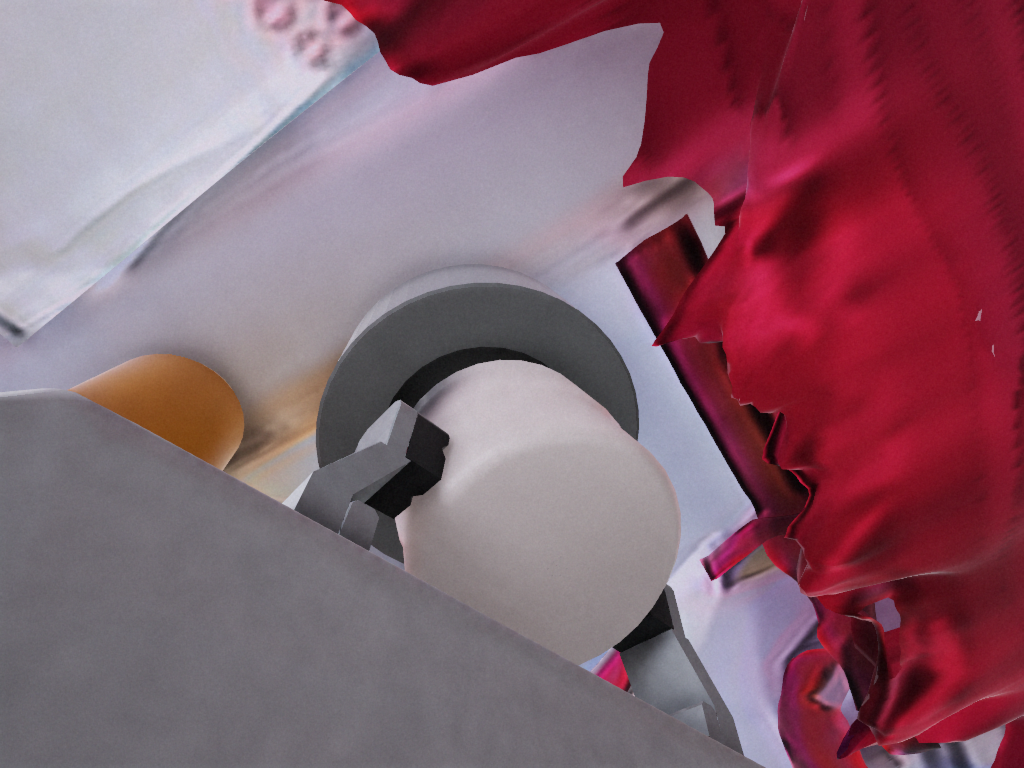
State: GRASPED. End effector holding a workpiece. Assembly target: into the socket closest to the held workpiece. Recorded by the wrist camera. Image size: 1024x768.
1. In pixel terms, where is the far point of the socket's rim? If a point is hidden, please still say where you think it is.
(505, 528)
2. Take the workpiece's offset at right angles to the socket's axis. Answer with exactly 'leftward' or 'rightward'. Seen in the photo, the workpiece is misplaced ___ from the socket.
rightward
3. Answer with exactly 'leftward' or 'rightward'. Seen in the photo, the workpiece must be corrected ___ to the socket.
leftward
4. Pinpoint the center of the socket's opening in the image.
(484, 445)
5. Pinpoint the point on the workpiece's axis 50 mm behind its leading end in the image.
(549, 553)
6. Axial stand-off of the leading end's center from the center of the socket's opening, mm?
19 mm
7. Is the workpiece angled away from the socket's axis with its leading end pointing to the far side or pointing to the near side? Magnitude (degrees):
far side, 2°
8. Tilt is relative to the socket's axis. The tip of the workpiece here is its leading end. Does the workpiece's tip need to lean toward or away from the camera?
It needs to lean toward the camera.
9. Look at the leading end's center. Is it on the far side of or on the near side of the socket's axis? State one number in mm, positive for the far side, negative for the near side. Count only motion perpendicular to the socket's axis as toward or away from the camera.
-1
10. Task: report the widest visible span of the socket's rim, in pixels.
204 px
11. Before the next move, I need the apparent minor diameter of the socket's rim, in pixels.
183 px
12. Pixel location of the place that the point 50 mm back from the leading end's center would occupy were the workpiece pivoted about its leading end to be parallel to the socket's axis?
(529, 565)
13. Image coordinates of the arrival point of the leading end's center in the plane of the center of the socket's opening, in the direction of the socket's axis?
(495, 439)
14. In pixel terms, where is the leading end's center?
(502, 464)
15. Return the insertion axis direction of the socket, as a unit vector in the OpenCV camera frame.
[-0.15, -0.34, 0.93]
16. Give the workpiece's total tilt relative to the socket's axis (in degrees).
6°
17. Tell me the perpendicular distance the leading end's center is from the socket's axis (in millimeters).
5 mm
